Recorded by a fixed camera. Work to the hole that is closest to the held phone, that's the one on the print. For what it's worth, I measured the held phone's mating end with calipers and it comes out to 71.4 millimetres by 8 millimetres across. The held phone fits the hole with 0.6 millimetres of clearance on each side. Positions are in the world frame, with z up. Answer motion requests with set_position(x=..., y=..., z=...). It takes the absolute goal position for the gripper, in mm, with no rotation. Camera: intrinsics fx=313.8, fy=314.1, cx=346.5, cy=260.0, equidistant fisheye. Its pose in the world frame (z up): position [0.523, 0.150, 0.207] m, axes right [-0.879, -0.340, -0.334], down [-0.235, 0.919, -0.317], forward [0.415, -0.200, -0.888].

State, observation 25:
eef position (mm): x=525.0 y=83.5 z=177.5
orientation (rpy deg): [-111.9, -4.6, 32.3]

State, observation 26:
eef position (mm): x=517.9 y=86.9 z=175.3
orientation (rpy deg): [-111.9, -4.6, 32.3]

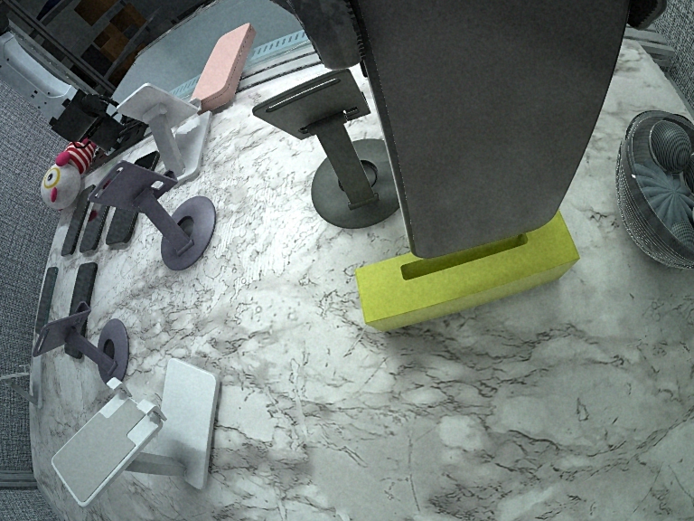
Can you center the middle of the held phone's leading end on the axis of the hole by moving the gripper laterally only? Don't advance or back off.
set_position(x=525.7, y=89.3, z=175.3)

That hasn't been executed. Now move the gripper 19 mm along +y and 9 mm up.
set_position(x=517.9, y=105.9, z=184.3)
